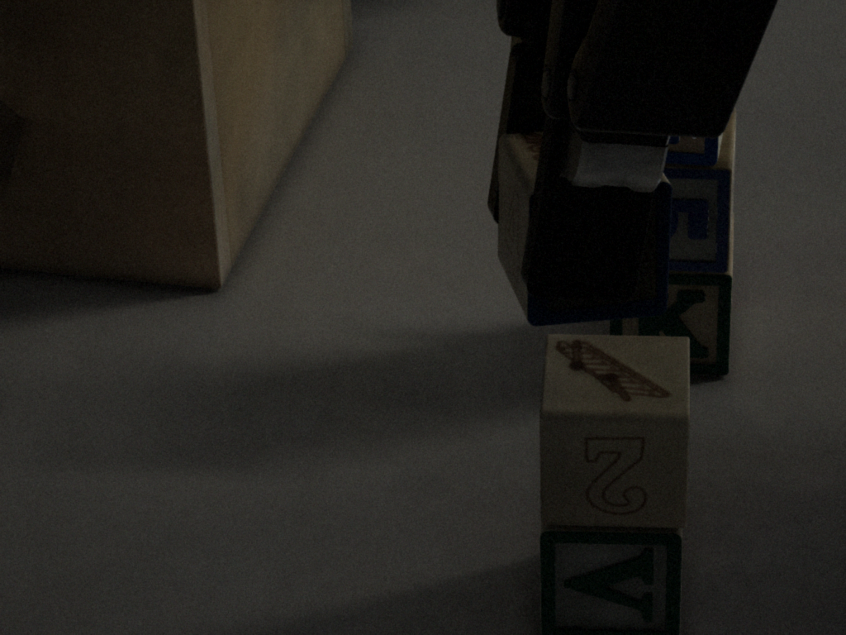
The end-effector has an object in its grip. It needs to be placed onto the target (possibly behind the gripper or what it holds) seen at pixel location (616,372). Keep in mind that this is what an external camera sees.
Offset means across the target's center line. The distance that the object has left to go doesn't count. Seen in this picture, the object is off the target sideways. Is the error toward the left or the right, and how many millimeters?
Toward the left, 7.3 mm

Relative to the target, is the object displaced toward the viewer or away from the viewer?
Toward the viewer

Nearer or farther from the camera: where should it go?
farther

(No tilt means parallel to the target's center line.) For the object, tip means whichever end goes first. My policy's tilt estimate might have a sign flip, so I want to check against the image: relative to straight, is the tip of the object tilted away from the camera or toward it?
The tip is tilted toward the camera.

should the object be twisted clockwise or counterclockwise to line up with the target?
clockwise

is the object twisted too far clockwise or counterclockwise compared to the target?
counterclockwise
